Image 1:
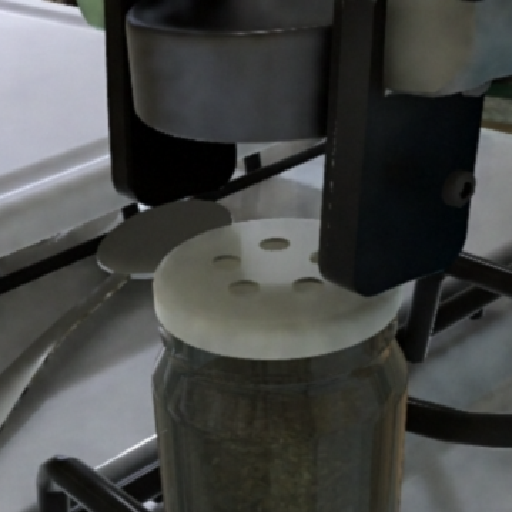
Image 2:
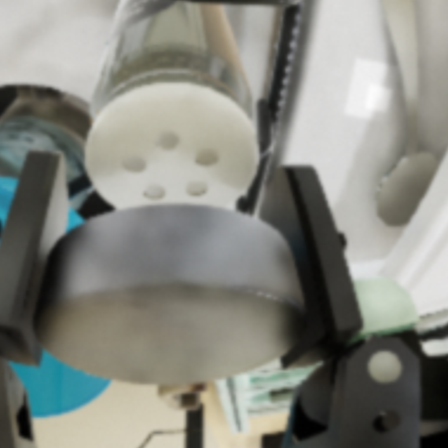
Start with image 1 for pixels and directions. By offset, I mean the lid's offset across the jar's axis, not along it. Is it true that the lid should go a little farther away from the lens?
No

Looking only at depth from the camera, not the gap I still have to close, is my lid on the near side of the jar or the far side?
It's on the far side.

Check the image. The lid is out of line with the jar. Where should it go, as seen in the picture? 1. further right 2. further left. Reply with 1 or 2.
2

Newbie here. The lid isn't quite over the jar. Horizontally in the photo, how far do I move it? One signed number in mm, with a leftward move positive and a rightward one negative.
+1.8 mm

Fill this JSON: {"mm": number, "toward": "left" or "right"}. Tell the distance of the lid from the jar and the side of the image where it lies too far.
{"mm": 1.8, "toward": "right"}
